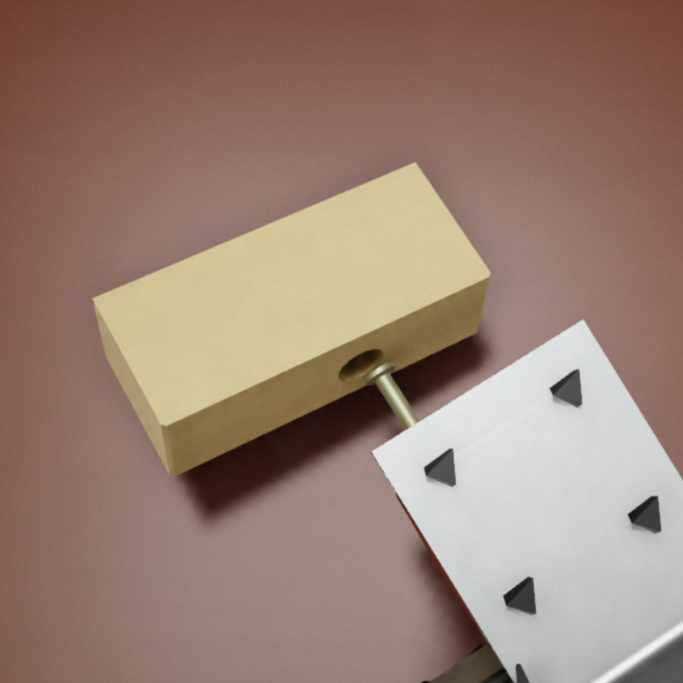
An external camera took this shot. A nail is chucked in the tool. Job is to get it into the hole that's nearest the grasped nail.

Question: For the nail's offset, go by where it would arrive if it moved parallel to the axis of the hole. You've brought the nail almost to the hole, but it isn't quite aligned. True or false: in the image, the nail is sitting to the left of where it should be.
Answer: False

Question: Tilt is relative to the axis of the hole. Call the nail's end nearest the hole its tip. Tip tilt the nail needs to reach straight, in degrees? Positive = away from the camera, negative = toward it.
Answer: +11°

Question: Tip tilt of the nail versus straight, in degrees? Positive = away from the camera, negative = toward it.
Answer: -11°

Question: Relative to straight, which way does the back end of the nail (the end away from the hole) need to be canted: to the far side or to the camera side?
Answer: Camera side

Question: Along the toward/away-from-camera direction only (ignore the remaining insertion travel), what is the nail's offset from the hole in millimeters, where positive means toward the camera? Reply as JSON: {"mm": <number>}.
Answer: {"mm": -1.9}

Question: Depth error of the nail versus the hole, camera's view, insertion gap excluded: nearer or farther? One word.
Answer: farther
